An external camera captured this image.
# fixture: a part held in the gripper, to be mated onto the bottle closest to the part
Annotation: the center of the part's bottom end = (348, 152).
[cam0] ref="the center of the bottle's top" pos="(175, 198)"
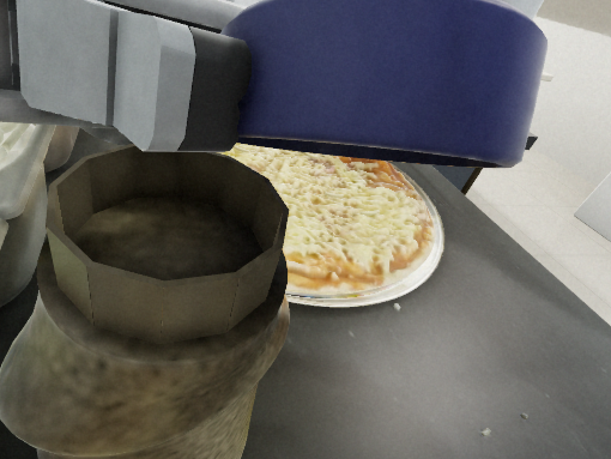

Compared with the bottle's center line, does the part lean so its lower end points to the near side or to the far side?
Near side
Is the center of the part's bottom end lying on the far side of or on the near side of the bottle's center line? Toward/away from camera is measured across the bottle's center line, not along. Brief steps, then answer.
Lower end at (348, 152), bottle at (175, 198)
Gap along the axis ≈ 15.6 mm
Pushed straight on, it lands at (325, 213)
Its miss has a component of 18.6 px to the far side
Scale that way ≈ 2.54 px/mm
Offset = 18.6 / 2.54 = 7.3 mm
So: Far side
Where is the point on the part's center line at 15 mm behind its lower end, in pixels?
(361, 75)
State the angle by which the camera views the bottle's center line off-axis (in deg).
55
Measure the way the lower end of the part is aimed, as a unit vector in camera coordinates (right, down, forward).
[-0.11, 0.98, 0.19]
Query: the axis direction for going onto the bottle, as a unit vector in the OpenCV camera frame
[-0.17, 0.77, 0.62]
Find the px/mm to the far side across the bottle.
2.8
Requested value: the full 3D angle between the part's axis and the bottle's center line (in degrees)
28
